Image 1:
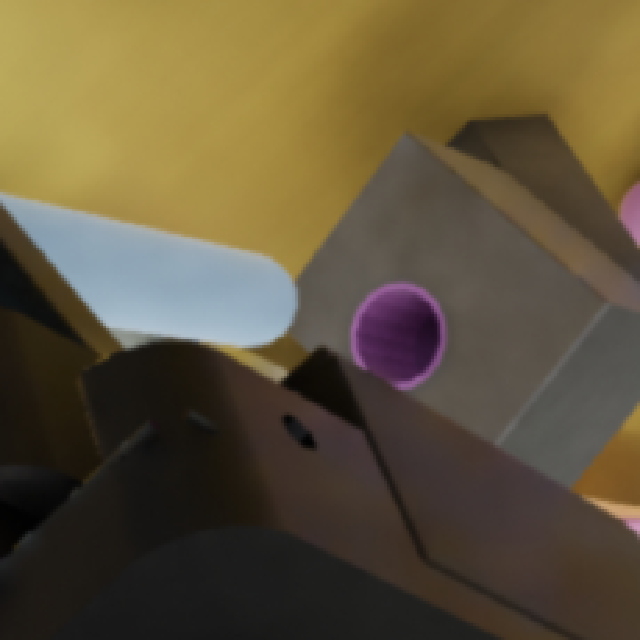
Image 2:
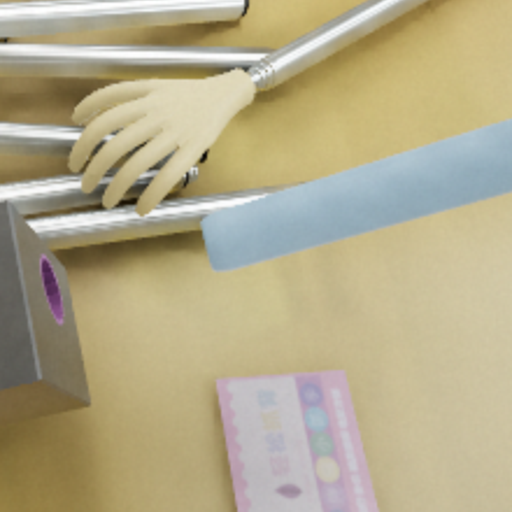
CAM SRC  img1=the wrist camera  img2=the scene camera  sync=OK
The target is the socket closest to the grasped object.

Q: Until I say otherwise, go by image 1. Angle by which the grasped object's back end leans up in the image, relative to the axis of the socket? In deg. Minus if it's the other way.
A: -1

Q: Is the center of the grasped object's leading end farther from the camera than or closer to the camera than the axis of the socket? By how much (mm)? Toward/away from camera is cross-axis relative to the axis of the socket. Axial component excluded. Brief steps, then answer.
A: Image 1: leading end at (262, 302), socket at (397, 336)
Image 2: leading end at (206, 246), socket at (52, 289)
Let g be the gap along the axis, d the offset away from image 1's camera, and s the offset downward in image 1
s ≈ -0.1 mm
In image 1 it looks 18.8 mm out along the axis: 0.49 g + 0.87 d = 18.8
In image 2 it looks 33.8 mm out along the axis: 0.98 g + 0.2 d - 0.03 s = 33.8
Solving: g = 34.0 mm, d = 2.5 mm
So: 2.5 mm farther

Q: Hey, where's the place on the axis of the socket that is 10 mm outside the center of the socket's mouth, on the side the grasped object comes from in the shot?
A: (364, 328)

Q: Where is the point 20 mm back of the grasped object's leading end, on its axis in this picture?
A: (184, 287)

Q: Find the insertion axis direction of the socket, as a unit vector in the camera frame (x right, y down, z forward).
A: [0.60, 0.17, 0.78]

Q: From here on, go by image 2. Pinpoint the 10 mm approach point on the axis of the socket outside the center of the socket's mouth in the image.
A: (95, 277)

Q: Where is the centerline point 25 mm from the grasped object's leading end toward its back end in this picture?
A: (333, 208)

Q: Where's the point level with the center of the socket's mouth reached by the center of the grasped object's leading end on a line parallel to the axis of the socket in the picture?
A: (54, 288)

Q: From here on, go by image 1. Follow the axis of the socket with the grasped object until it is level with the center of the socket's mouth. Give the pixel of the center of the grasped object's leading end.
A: (383, 331)

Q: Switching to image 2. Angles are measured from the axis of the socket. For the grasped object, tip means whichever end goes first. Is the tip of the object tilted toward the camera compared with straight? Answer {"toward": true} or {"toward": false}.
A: {"toward": false}

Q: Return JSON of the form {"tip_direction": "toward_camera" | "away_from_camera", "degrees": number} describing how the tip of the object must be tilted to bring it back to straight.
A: {"tip_direction": "toward_camera", "degrees": 3}

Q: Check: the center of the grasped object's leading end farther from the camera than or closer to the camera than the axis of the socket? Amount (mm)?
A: 2.5 mm farther

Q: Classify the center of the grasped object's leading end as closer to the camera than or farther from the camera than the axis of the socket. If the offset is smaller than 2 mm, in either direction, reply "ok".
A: farther
